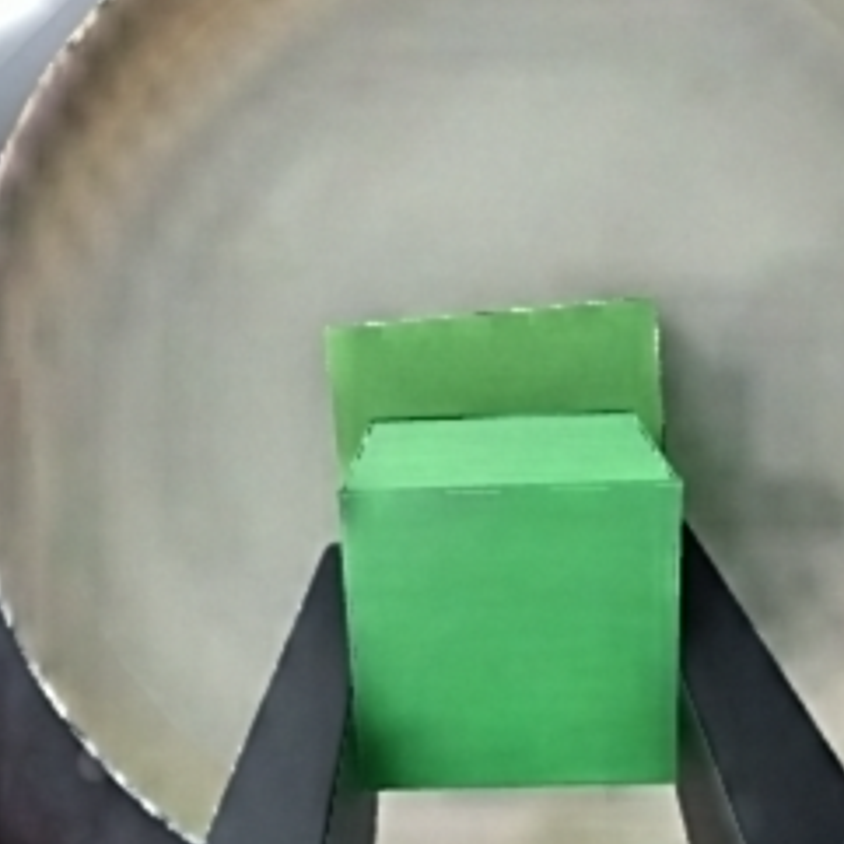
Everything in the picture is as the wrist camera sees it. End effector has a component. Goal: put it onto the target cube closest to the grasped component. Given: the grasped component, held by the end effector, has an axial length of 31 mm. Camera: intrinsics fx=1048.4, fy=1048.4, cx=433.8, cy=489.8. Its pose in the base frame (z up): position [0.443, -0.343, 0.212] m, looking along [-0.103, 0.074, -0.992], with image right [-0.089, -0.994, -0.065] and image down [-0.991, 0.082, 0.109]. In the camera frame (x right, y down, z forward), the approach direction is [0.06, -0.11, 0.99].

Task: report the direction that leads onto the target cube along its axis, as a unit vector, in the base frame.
[0.00, 0.00, -1.00]
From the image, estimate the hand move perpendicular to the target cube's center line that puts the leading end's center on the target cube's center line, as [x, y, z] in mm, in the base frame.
[4.3, 0.0, 0.0]
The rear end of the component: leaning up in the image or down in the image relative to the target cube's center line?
Down
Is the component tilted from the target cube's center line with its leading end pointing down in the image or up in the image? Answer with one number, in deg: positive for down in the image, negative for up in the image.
-10
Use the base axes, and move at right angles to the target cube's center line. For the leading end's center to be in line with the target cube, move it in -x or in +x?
+x
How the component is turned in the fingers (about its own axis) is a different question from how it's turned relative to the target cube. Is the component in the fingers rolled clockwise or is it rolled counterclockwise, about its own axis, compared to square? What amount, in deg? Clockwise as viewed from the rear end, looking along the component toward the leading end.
Clockwise, 3°
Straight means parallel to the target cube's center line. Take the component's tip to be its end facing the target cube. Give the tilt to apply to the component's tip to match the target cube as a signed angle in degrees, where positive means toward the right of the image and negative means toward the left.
+2°
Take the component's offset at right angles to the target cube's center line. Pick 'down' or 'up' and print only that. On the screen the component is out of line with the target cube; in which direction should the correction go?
up
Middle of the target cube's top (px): [501, 476]
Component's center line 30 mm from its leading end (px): [514, 638]
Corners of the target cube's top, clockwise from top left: [324, 327], [655, 296], [677, 624], [356, 647]
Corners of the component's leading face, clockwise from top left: [369, 417], [633, 407], [632, 650], [384, 657]
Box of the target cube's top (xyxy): [324, 296, 677, 647]
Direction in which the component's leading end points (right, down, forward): [0.03, -0.27, 0.96]
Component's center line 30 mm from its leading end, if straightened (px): [505, 586]
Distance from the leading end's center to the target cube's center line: 4.3 mm
